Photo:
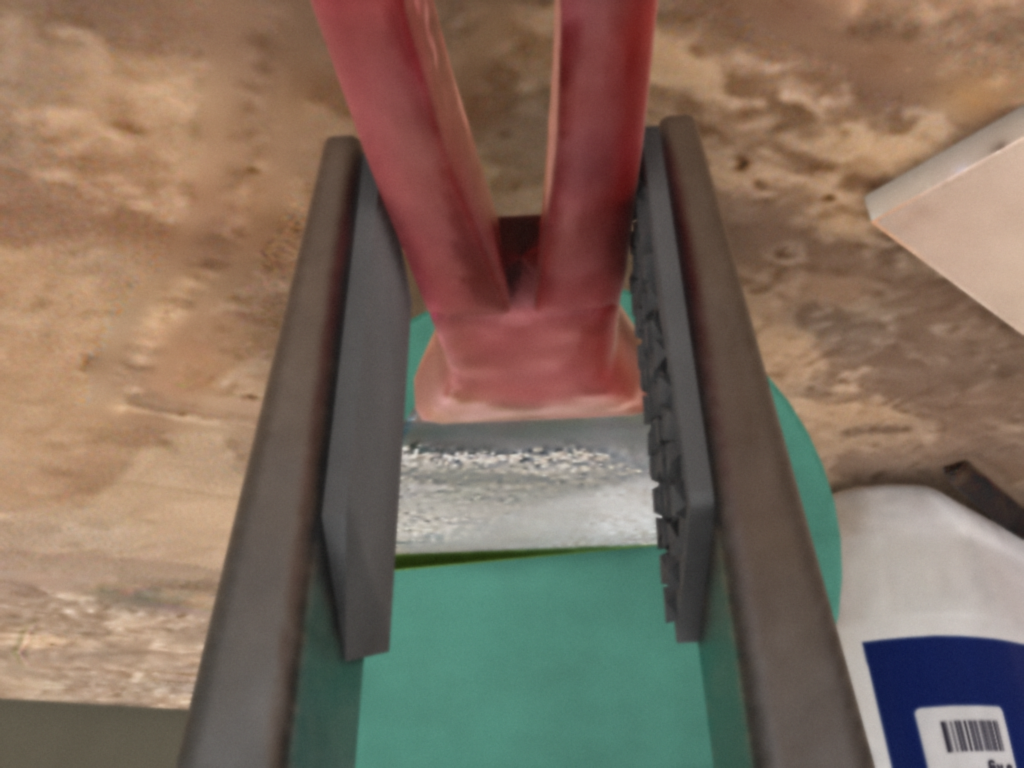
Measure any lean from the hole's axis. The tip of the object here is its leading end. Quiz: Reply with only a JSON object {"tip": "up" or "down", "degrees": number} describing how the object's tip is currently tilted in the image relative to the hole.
{"tip": "down", "degrees": 7}

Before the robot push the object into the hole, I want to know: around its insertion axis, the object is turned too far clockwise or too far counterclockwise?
Too far clockwise

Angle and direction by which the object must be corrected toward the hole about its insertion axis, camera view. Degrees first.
4° counterclockwise

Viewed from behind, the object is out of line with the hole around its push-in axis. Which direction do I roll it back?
Counterclockwise

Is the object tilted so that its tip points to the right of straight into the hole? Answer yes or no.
yes

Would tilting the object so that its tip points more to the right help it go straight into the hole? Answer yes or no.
no

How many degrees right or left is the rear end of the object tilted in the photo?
2° left.
